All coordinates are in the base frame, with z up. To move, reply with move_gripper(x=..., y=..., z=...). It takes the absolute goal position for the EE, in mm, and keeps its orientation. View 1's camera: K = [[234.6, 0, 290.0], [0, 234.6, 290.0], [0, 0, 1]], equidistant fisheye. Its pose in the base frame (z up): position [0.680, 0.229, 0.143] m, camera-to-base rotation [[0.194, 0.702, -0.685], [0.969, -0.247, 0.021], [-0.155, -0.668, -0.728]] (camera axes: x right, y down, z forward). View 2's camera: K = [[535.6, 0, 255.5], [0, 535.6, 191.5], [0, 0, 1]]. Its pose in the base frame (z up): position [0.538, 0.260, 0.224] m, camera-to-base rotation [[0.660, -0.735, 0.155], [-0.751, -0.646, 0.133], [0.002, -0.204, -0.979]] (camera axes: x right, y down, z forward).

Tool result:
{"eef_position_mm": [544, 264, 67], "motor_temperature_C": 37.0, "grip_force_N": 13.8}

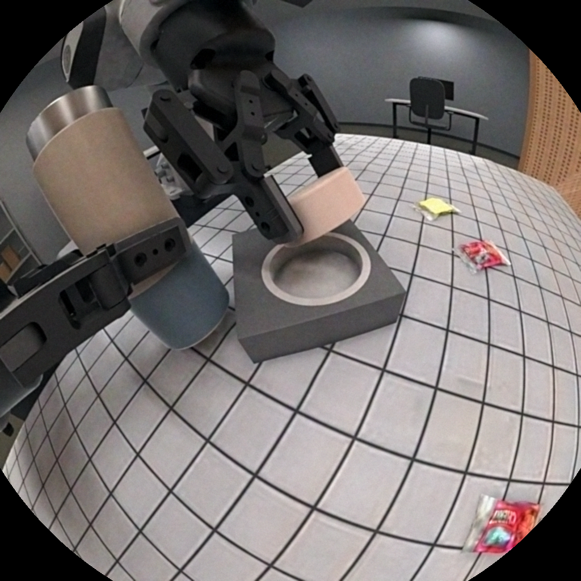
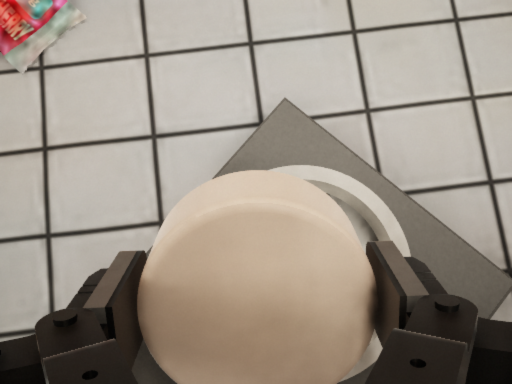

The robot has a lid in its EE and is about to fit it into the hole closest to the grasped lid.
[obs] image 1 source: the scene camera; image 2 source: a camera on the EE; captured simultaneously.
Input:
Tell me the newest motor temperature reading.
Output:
37.0 C
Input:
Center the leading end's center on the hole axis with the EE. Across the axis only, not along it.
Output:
move_gripper(x=555, y=252, z=67)
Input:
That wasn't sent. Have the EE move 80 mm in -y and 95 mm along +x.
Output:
move_gripper(x=639, y=184, z=67)
